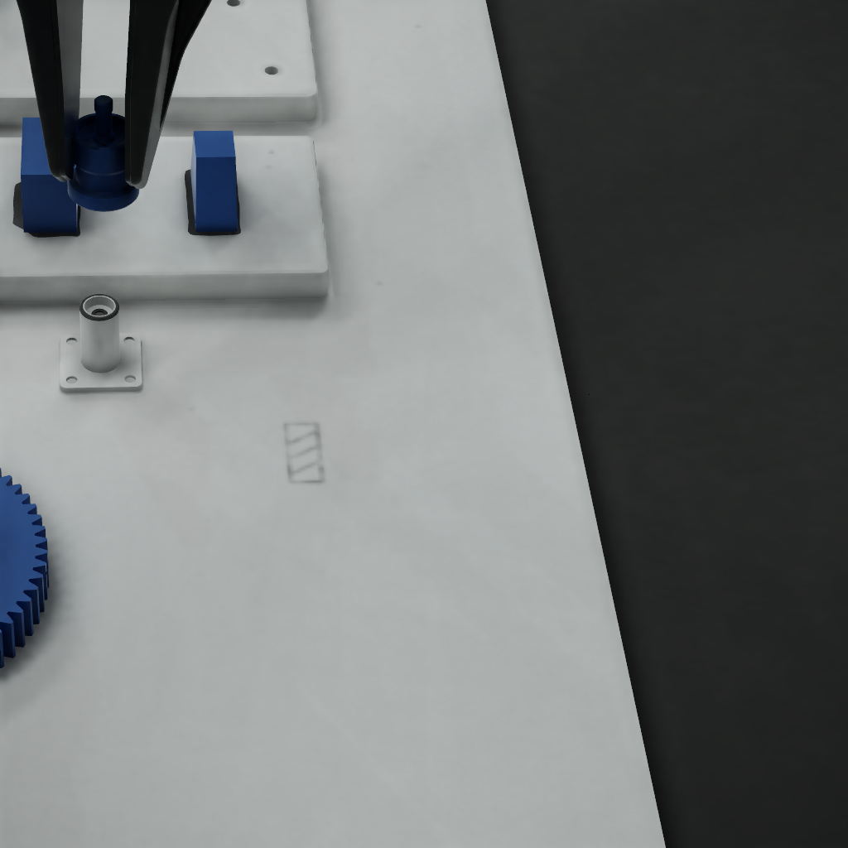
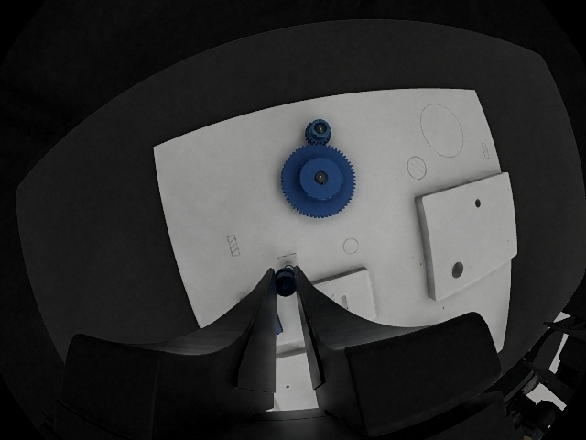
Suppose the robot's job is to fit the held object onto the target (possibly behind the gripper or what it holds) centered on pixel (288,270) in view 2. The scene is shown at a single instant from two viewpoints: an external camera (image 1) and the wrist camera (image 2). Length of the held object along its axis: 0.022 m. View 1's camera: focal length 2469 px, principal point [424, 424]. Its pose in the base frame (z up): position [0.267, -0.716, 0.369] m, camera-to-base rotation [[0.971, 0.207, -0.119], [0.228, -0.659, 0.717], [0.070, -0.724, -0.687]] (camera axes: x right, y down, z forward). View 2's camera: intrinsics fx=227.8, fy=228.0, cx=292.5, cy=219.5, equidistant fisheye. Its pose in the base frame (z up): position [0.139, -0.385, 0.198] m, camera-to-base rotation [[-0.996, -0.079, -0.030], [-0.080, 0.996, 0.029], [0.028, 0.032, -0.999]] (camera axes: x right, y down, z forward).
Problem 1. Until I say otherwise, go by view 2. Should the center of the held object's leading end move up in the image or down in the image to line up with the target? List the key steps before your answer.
Leading end at [285, 277], target at [288, 270]
Gap along the axis ≈ 33.6 mm
Pushed straight on, it lands at [285, 265]
Its miss has a component of 4.3 px up in the image
Scale that way ≈ 1.23 px/mm
Offset = 4.3 / 1.23 = 3.5 mm
Answer: down
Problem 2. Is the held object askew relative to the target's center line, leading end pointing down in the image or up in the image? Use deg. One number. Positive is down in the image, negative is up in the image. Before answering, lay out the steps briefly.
Leading end at [285, 277]
20 mm back along its center line: [285, 290]
If it were straight, that would be at [285, 288]
The difference has a component of 2.1 px down in the image
At about 1.68 px/mm, that's 2.1 / 1.68 = 1.2 mm
Its back end leans asin(1.2 / 20) = 3° that way, so its leading end points up in the image
Answer: -3
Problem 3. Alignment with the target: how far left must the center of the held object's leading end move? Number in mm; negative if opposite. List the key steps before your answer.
Leading end at [285, 277], target at [288, 270]
Gap along the axis ≈ 33.6 mm
Pushed straight on, it lands at [285, 265]
Its miss has a component of 3.1 px left
Scale that way ≈ 1.27 px/mm
Offset = 3.1 / 1.27 = 2.4 mm
Answer: -2.4
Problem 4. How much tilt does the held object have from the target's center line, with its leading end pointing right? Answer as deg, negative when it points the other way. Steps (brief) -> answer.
Leading end at [285, 277]
20 mm back along its center line: [285, 290]
If it were straight, that would be at [285, 288]
The difference has a component of 0.0 px left
At about 1.8 px/mm, that's 0.0 / 1.8 = 0.0 mm
Its back end leans asin(0.0 / 20) = 0° that way
Answer: 0
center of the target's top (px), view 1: [99, 305]
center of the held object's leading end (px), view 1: [103, 192]
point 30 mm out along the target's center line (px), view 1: [96, 194]
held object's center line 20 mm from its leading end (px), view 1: [103, 108]
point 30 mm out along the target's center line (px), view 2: [289, 281]
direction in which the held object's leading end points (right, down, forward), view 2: [-0.03, -0.09, 1.00]
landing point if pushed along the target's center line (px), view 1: [106, 318]
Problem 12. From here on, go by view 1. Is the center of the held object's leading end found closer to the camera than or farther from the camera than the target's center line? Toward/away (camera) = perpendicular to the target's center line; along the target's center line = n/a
closer
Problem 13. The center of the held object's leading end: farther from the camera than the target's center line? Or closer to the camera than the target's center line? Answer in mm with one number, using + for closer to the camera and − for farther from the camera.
4.0
